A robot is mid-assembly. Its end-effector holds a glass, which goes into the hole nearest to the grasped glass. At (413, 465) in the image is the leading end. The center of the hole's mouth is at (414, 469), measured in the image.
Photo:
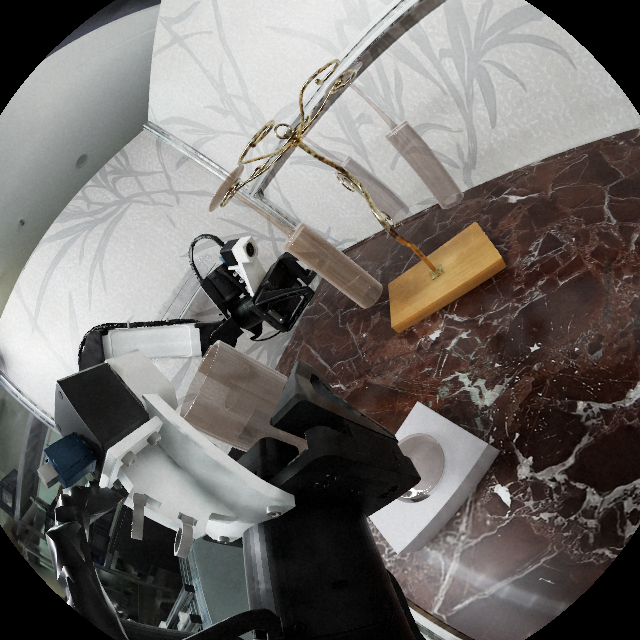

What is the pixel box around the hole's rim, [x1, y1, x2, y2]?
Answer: [386, 435, 445, 503]

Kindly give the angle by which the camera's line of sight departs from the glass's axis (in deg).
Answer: 33

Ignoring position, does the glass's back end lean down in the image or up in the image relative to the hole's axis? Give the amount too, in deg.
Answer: 1 degree down

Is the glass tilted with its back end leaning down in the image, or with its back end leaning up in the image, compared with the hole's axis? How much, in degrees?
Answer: 1 degree down

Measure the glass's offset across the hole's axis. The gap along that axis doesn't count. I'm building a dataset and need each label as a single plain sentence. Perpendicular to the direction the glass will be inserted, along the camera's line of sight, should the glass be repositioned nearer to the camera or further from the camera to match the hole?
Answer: It should be repositioned further from the camera.

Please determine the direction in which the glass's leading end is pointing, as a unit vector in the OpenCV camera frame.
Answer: [0.76, 0.52, 0.40]

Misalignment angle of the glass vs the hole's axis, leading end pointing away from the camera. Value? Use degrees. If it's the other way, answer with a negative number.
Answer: 1

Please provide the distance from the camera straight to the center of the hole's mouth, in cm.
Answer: 28.7 cm

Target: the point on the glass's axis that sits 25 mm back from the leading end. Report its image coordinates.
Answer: (399, 462)

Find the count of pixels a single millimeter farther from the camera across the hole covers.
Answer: 0.8

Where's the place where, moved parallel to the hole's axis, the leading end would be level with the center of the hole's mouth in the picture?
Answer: (418, 467)

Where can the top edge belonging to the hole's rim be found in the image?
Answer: (424, 436)
